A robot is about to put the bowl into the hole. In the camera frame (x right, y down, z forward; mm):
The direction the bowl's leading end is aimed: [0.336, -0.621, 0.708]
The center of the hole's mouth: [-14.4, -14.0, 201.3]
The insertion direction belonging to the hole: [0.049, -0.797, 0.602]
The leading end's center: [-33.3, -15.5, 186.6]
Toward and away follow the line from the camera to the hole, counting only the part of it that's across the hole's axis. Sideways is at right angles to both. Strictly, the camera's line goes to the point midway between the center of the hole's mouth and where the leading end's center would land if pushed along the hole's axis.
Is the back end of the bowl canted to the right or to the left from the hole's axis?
left
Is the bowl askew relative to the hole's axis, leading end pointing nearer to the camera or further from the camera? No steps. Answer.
further
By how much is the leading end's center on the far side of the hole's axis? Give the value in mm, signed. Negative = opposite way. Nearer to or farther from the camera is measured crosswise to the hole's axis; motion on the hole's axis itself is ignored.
-9
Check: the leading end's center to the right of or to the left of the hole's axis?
left
